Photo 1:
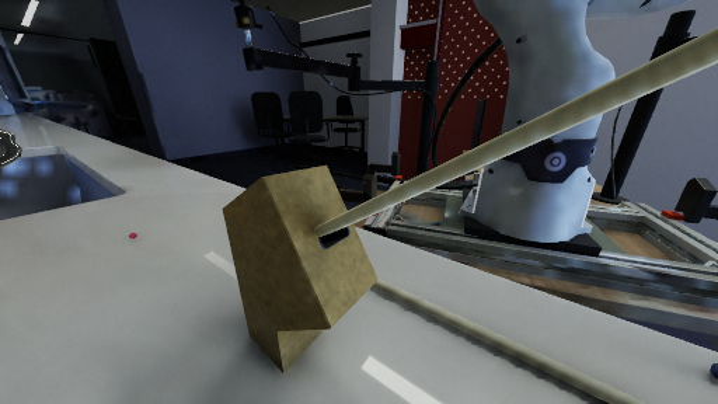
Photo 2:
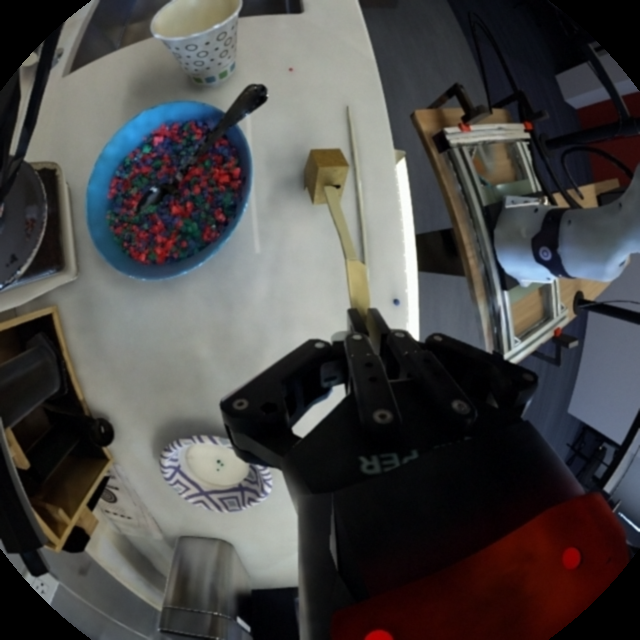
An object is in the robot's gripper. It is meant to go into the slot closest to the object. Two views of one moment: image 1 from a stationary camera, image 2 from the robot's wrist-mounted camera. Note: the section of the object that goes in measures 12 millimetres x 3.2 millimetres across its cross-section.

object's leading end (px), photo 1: (325, 229)
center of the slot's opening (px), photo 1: (335, 234)
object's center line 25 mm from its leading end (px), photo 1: (382, 202)
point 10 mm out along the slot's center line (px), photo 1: (356, 226)
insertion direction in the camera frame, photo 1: [-0.73, 0.34, 0.60]
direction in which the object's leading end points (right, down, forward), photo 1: [-0.65, 0.34, 0.68]
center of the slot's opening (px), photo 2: (333, 187)
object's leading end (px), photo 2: (328, 186)
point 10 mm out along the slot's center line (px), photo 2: (336, 194)
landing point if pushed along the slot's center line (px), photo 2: (328, 184)
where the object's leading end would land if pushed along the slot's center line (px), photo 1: (321, 231)
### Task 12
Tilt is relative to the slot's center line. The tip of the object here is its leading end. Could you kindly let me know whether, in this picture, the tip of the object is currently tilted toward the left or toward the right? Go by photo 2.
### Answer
The tip is tilted toward the right.
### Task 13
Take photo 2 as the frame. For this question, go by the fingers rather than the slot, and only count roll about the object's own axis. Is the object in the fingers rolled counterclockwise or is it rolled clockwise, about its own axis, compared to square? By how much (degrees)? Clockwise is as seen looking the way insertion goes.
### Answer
10° clockwise
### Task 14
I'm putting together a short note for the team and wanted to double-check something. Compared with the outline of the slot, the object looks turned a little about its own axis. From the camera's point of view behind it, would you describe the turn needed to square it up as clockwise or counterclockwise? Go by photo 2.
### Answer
Counterclockwise
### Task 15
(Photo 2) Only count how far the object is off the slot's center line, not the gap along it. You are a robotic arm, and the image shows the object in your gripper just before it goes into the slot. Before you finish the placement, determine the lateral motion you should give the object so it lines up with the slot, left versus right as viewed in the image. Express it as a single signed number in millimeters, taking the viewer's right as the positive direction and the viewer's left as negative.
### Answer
+3.2 mm
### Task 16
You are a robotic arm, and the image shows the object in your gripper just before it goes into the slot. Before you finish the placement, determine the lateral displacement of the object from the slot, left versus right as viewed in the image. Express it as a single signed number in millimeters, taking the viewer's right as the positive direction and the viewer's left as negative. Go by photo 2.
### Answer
-3.2 mm
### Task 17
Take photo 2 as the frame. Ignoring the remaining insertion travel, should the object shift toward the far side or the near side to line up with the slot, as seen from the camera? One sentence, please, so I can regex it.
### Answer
It should shift toward the far side.
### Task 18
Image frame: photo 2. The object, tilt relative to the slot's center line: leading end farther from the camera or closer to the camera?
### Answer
farther
